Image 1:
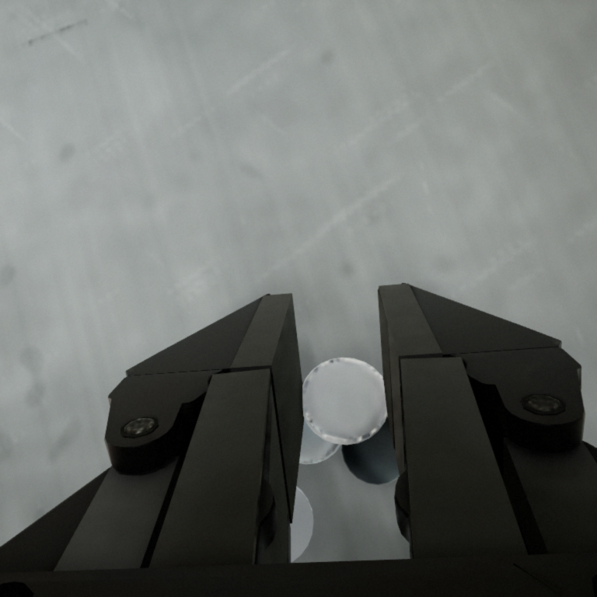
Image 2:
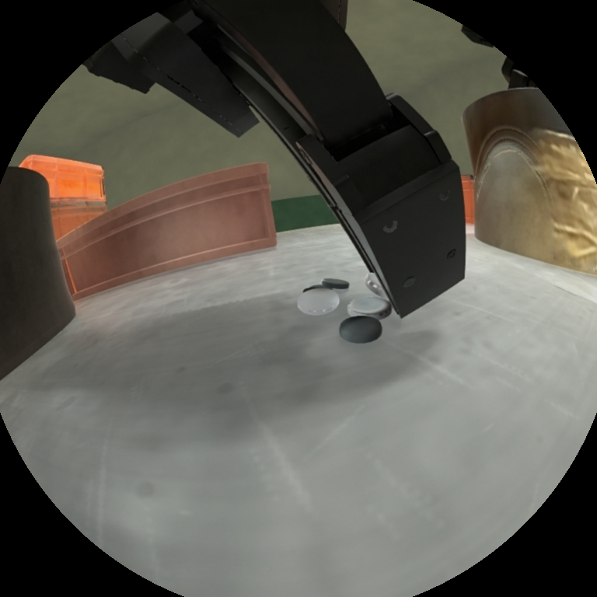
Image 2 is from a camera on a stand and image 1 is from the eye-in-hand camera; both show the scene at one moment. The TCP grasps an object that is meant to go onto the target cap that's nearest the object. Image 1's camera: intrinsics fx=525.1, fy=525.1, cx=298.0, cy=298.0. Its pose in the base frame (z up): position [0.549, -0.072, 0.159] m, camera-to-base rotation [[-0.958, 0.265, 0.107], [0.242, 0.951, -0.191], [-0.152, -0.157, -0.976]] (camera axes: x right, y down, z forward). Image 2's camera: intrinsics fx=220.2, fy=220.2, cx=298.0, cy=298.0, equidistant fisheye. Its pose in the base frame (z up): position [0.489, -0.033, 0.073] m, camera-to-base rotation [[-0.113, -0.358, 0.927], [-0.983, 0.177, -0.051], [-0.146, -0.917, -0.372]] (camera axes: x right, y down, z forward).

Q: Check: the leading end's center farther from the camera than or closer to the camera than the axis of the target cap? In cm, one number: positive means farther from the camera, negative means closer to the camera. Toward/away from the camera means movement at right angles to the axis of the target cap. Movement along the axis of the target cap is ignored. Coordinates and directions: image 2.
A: -0.9
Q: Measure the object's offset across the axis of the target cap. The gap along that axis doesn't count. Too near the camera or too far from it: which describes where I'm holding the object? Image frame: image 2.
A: Too near the camera.
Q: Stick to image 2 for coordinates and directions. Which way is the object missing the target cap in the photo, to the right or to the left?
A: It's missing it to the right.
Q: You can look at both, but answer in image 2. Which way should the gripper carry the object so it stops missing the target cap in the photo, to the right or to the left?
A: It should carry it to the left.
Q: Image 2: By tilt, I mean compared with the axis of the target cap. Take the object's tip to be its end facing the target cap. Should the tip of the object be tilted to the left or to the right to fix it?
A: The tip should be tilted to the right.
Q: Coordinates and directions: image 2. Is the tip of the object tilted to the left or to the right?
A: The tip is tilted to the left.
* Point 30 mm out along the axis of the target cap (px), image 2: (366, 232)
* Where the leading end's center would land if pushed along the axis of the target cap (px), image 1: (347, 399)
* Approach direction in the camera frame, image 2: [0.15, 0.92, 0.37]
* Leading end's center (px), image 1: (344, 401)
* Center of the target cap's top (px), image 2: (369, 304)
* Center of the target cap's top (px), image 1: (305, 422)
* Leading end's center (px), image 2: (387, 290)
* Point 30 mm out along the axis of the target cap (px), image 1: (282, 434)
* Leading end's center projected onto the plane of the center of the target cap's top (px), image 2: (387, 313)
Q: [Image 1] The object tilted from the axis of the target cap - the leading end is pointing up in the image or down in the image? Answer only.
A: Down
